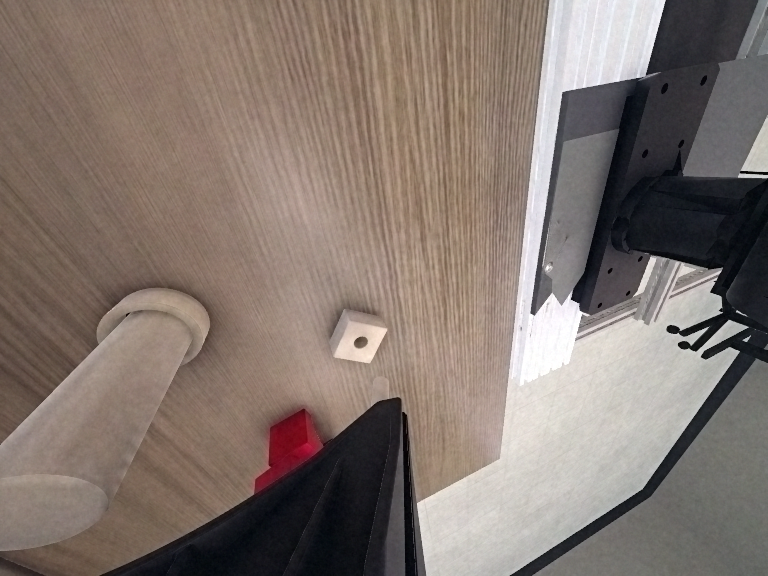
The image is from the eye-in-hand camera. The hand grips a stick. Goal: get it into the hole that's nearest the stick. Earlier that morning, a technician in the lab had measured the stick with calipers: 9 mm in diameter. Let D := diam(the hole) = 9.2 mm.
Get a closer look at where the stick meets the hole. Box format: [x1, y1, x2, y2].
[330, 320, 430, 420]
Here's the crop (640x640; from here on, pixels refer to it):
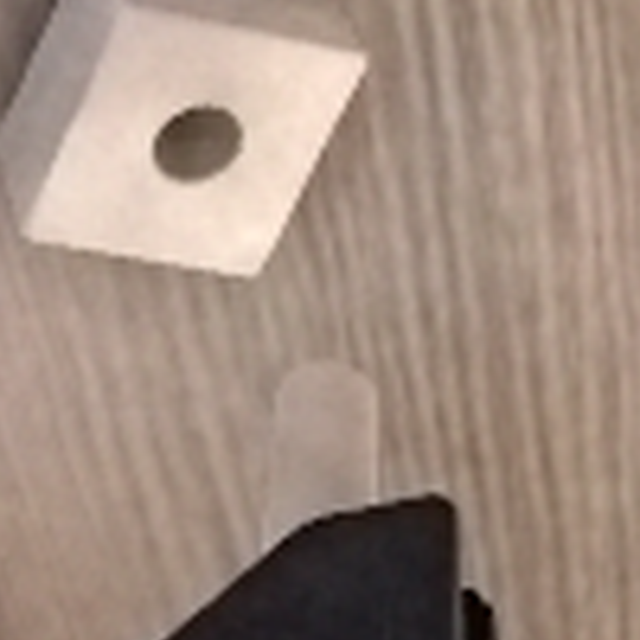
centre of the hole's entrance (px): (198, 146)
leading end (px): (326, 398)
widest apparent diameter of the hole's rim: 92 px
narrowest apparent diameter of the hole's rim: 70 px
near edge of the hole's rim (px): (184, 113)
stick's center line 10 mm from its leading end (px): (322, 482)
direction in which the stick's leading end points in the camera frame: [0.02, -0.36, 0.93]
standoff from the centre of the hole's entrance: 32.4 mm
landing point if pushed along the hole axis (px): (228, 174)
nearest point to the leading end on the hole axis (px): (292, 369)
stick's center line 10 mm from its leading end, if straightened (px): (364, 485)
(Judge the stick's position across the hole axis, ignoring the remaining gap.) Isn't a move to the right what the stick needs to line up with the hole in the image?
No
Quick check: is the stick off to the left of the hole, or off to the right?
It's off to the right.
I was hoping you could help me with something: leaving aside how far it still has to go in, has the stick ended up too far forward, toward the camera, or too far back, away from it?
back
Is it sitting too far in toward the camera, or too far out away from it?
Too far out away from it
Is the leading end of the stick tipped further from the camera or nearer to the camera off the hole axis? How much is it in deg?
further, 11°
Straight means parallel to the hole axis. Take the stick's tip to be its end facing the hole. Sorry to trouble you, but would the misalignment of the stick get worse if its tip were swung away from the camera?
Yes
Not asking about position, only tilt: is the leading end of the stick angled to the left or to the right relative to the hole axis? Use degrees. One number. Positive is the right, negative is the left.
+18
